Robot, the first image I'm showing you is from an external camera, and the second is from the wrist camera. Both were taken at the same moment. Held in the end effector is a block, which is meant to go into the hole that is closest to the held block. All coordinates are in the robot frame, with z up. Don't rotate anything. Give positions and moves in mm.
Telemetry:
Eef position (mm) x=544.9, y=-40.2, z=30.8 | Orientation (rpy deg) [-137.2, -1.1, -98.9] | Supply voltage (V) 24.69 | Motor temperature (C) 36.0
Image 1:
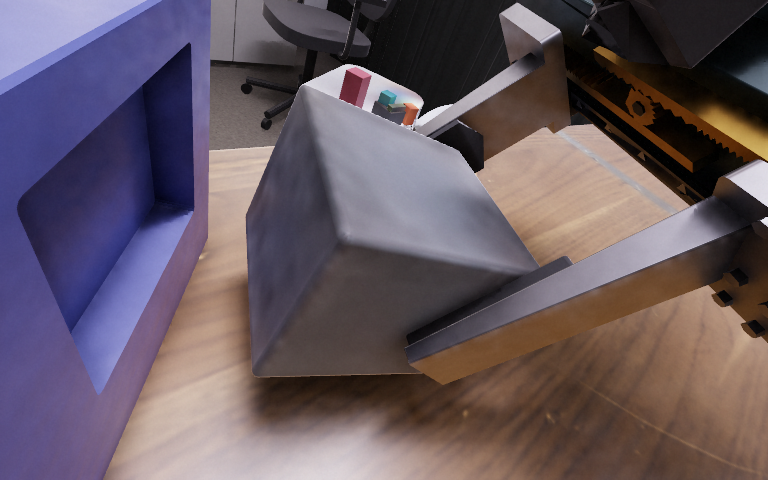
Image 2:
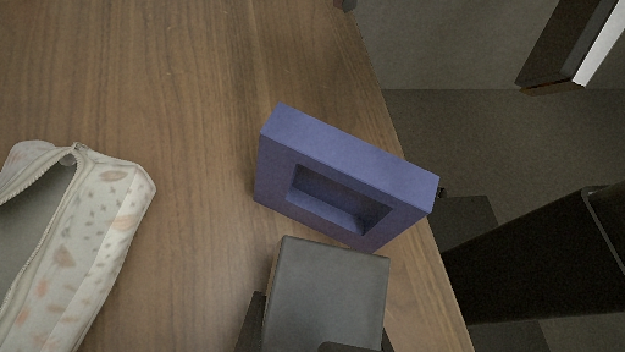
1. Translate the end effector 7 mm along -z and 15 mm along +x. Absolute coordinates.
x=559.9, y=-40.2, z=23.8
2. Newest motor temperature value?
36.0 C
